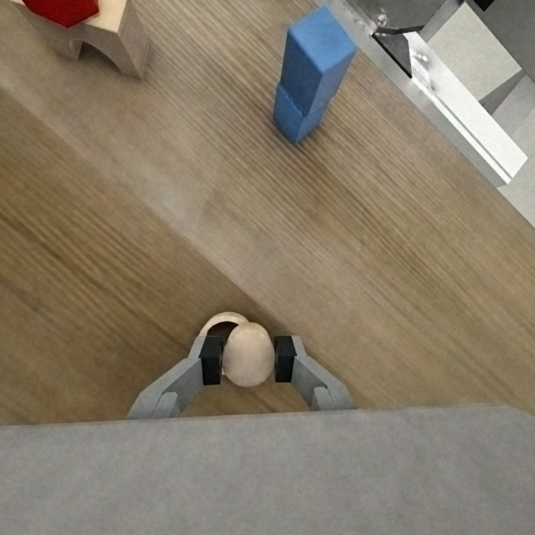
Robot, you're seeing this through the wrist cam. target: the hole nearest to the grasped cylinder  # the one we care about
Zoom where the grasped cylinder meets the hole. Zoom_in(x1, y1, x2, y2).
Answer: zoom_in(150, 250, 300, 400)
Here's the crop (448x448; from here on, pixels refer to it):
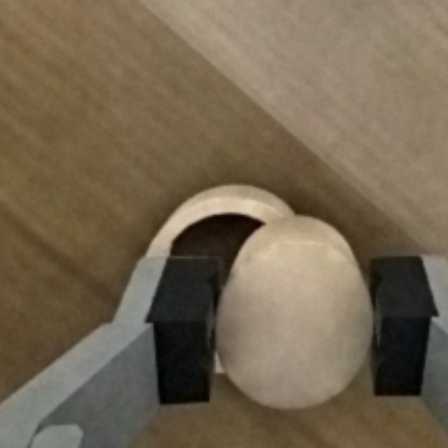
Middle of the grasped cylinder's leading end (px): x=295, y=279
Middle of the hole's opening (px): x=226, y=284
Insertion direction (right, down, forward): [-0.11, 0.03, 0.99]
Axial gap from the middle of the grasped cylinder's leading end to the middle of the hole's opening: 2 mm
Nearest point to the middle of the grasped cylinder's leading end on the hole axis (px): x=225, y=288
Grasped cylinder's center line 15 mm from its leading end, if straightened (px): x=295, y=307

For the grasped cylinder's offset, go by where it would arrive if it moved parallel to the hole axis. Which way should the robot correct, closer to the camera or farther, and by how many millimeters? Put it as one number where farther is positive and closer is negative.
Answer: +4 mm

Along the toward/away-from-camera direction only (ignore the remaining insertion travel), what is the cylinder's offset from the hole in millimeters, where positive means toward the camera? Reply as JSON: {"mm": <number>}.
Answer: {"mm": 4}

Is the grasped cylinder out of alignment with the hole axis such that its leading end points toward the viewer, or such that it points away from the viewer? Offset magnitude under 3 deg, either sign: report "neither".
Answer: Away

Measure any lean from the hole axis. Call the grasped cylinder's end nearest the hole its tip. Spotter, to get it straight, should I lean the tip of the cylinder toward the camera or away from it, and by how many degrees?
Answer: Toward the camera, 6°

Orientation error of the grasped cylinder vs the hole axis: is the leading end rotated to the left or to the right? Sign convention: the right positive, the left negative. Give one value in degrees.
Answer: 1
